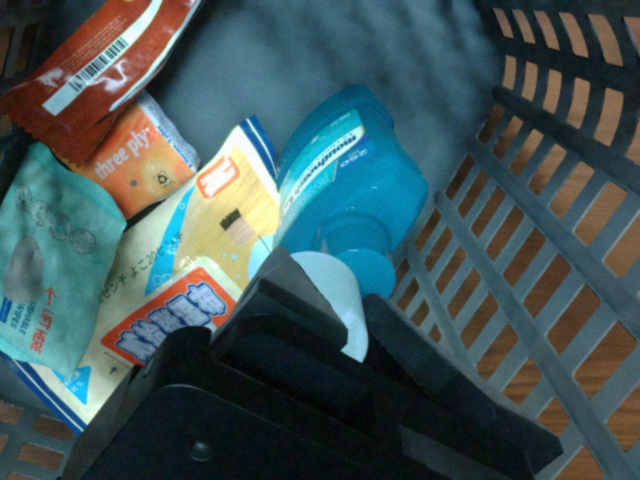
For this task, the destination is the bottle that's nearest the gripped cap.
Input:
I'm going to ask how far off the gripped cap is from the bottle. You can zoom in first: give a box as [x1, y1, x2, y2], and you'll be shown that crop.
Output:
[190, 160, 470, 440]
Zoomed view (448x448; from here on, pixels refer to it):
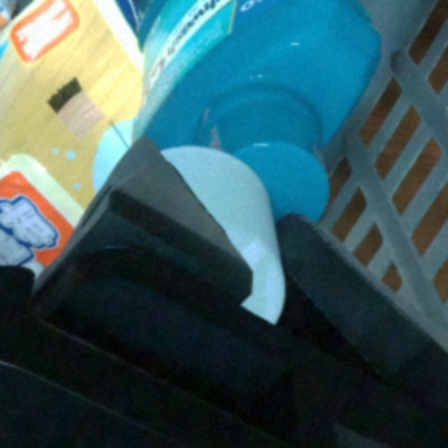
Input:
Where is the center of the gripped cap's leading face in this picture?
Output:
x=189, y=213
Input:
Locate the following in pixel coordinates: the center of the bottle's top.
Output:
x=269, y=197
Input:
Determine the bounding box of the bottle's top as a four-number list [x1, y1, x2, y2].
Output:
[209, 143, 330, 248]
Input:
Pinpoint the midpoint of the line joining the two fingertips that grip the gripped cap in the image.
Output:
x=206, y=194
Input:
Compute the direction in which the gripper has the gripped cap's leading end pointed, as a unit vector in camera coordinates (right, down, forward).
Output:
[-0.04, -0.51, 0.86]
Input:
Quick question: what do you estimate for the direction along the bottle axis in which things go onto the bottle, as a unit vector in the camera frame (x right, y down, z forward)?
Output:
[-0.04, -0.45, 0.89]
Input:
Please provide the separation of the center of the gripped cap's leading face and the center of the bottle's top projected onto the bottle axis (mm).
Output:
11 mm
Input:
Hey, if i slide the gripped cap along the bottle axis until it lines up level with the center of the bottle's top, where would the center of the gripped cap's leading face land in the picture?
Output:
x=187, y=187
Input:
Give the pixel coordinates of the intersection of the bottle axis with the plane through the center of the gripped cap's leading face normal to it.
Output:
x=275, y=224
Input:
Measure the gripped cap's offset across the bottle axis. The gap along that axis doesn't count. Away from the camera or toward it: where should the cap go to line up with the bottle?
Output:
Away from it
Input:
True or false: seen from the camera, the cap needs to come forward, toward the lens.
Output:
False
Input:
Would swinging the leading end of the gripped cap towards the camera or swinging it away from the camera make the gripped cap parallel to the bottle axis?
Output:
away
